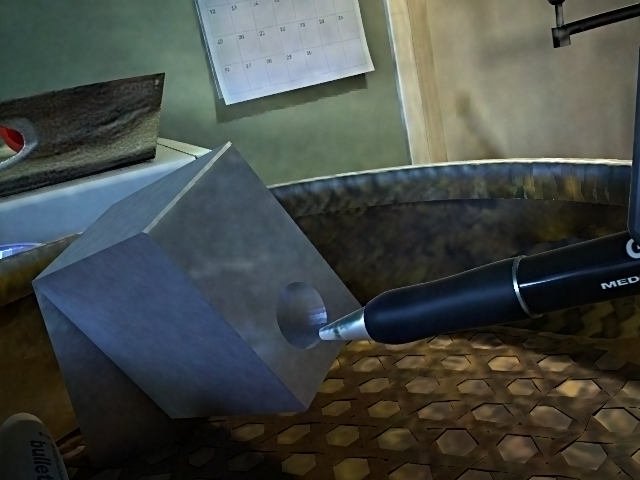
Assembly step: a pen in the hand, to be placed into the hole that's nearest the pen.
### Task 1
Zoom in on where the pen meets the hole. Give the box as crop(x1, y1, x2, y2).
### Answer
crop(180, 140, 520, 480)
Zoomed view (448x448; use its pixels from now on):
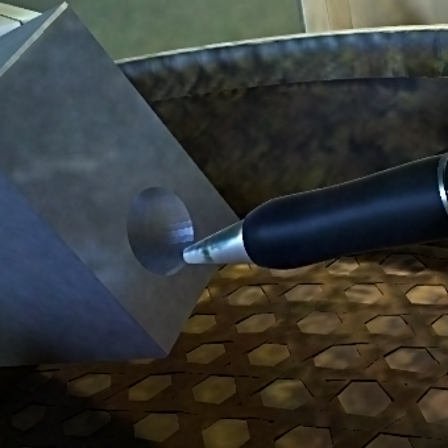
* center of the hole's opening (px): (161,230)
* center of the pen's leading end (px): (188,255)
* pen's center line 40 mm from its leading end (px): (405,205)
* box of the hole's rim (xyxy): [126, 186, 193, 275]
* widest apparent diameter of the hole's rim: 89 px
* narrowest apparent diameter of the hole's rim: 65 px
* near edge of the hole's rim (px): (127,236)
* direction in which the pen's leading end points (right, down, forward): [-0.75, 0.26, 0.61]
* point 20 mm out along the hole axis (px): (243,213)
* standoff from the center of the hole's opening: 9.9 mm
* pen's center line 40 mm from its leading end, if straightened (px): (394,220)
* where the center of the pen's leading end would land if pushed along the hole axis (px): (148,262)
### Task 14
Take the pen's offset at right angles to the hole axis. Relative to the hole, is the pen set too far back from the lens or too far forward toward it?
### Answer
Too far forward toward the lens, 4.2 mm.
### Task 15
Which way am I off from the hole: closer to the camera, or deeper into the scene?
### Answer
Closer to the camera.
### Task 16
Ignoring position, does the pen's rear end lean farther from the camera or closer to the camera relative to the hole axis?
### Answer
farther
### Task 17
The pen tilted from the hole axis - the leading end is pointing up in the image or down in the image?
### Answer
down
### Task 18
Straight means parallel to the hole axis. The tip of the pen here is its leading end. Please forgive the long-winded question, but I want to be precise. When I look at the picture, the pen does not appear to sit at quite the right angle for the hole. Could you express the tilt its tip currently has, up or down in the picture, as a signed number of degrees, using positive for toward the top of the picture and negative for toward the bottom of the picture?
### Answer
-2.4°
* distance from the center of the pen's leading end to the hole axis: 6.5 mm
